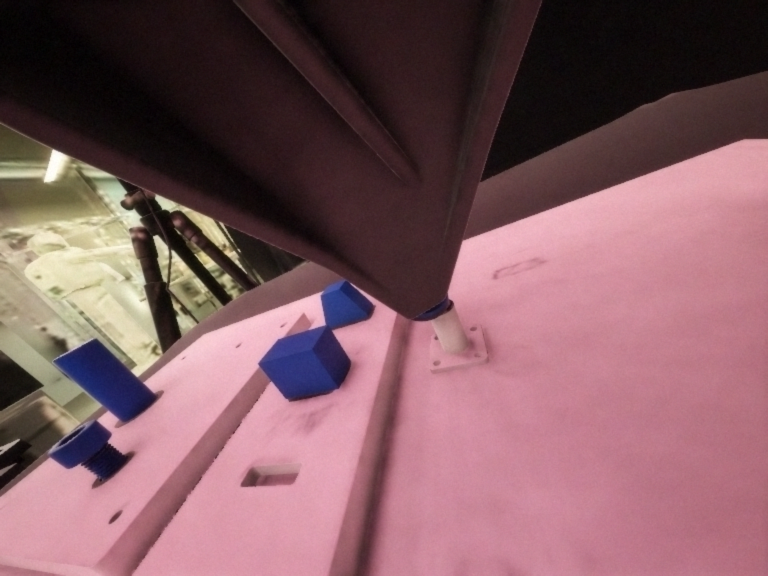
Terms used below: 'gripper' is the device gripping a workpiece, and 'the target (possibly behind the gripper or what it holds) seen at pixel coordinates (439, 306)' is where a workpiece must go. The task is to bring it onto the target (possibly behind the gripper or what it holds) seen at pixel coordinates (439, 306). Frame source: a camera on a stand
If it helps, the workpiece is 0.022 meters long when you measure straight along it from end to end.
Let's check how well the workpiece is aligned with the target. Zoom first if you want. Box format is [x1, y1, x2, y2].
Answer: [370, 260, 470, 360]
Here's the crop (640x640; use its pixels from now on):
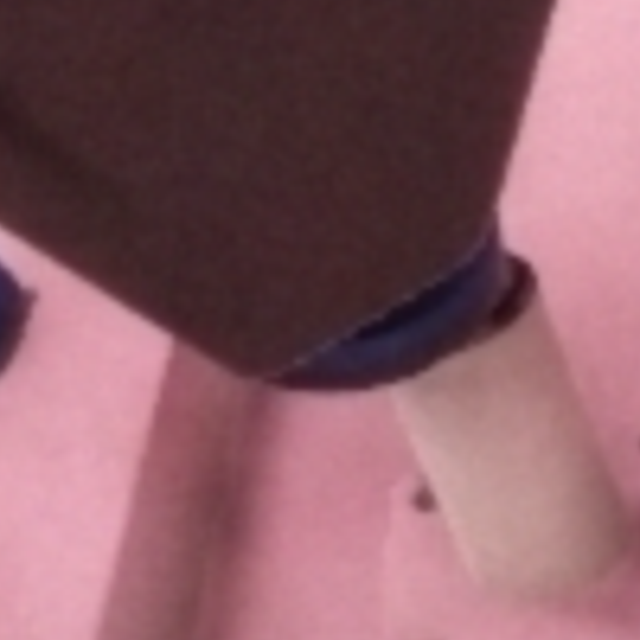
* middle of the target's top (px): x=444, y=296
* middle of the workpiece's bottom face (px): x=350, y=283
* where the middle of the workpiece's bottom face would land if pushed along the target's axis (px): x=366, y=321
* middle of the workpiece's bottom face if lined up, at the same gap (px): x=428, y=257
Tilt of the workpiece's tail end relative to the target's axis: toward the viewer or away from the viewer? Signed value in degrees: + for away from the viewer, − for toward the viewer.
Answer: -16.8
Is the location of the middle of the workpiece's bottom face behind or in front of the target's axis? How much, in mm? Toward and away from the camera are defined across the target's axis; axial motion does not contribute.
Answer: 0.7 mm behind
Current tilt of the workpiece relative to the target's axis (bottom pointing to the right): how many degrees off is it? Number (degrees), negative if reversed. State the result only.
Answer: -7.8
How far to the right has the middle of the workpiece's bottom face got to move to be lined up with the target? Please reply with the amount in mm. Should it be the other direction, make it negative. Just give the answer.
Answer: 3.8
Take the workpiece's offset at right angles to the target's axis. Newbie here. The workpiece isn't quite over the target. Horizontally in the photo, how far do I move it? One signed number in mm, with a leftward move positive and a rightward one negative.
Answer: -3.8 mm
